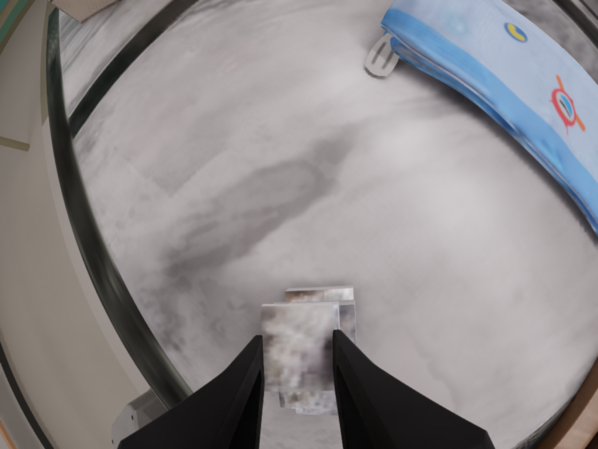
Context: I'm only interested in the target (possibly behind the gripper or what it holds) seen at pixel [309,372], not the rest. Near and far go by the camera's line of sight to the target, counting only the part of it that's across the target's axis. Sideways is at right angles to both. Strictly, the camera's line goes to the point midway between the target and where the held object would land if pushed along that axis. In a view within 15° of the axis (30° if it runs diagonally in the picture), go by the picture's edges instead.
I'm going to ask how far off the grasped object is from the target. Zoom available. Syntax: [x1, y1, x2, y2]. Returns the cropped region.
[150, 129, 470, 449]
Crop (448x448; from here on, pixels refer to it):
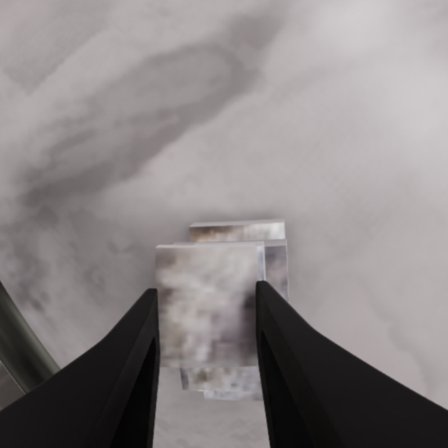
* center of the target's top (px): (222, 340)
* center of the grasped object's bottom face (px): (206, 303)
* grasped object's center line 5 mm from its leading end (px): (206, 307)
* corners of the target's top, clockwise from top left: (177, 281), (260, 281), (264, 392), (189, 389)
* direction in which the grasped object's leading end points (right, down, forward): [0.00, 0.19, 0.98]
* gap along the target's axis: 26.4 mm
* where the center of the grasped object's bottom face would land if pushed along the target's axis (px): (221, 277)
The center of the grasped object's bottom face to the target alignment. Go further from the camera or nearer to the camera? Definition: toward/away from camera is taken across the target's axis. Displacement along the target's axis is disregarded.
further
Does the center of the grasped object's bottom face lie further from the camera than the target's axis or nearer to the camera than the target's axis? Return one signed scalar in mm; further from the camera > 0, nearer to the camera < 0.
-26.2
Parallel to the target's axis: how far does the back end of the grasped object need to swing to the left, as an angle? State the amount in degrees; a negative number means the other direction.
8
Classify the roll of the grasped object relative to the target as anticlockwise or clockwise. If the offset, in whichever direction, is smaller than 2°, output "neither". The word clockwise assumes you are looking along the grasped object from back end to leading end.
clockwise
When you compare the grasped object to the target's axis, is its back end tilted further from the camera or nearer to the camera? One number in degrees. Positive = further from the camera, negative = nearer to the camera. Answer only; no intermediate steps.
-13
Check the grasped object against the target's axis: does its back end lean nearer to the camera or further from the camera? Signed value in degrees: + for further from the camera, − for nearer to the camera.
-13
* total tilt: 15°
